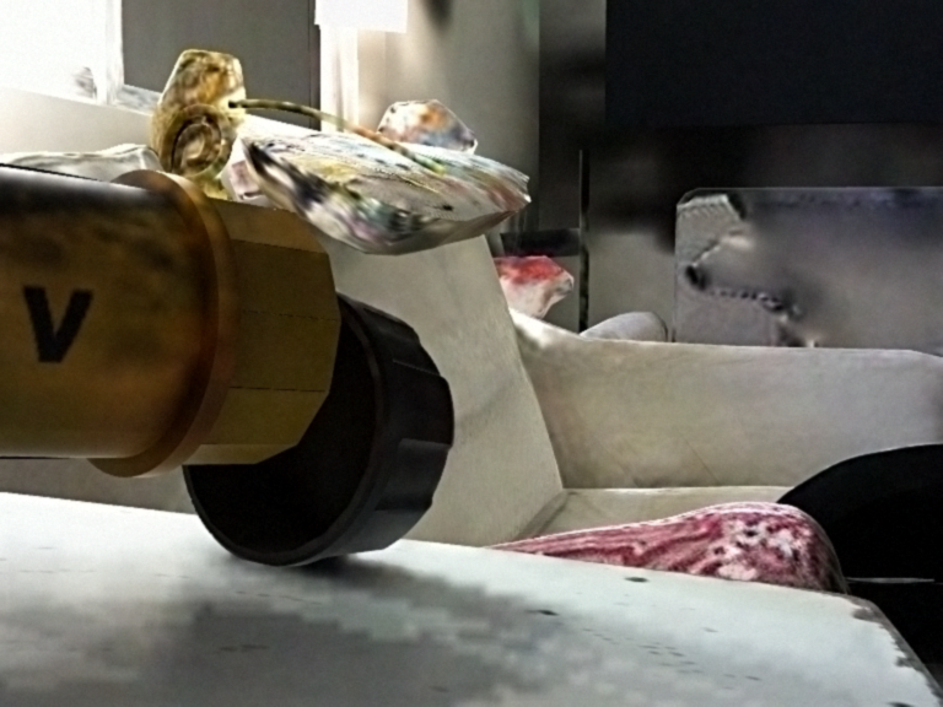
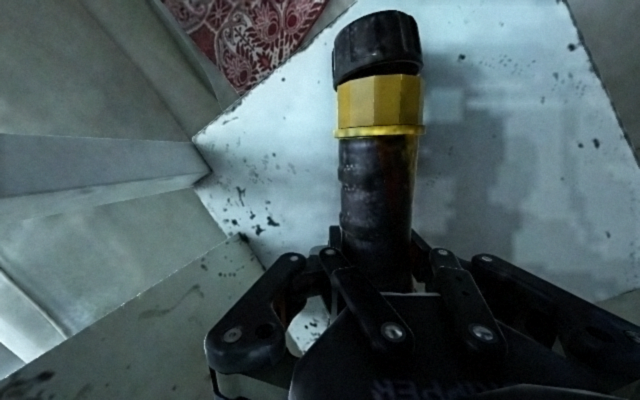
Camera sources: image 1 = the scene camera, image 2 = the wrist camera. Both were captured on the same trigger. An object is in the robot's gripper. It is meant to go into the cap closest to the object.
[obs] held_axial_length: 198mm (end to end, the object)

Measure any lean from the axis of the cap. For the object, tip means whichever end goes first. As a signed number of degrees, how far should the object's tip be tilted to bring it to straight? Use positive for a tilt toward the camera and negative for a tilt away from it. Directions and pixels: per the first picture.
-7°
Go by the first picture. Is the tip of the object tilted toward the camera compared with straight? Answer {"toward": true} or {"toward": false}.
{"toward": true}
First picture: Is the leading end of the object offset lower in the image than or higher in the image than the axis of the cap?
Higher
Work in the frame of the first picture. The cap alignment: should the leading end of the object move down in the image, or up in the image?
Down
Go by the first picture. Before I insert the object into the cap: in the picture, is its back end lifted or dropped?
Dropped
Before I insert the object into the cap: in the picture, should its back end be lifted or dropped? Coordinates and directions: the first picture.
Lifted
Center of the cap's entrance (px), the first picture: [274, 421]
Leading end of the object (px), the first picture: [255, 333]
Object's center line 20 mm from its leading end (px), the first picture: [158, 325]
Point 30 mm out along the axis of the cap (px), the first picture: [145, 404]
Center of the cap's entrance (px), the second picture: [376, 80]
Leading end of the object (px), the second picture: [378, 86]
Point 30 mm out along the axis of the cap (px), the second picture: [381, 131]
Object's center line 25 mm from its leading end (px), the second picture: [377, 134]
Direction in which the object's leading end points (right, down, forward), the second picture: [-0.04, -0.97, -0.25]
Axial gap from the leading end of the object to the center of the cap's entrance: 8 mm
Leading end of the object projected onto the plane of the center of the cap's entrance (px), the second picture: [377, 71]
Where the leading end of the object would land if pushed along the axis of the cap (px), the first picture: [285, 340]
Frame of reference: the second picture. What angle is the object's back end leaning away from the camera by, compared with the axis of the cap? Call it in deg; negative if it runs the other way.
+5
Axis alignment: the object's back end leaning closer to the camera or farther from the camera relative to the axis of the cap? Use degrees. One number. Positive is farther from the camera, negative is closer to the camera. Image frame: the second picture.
+5
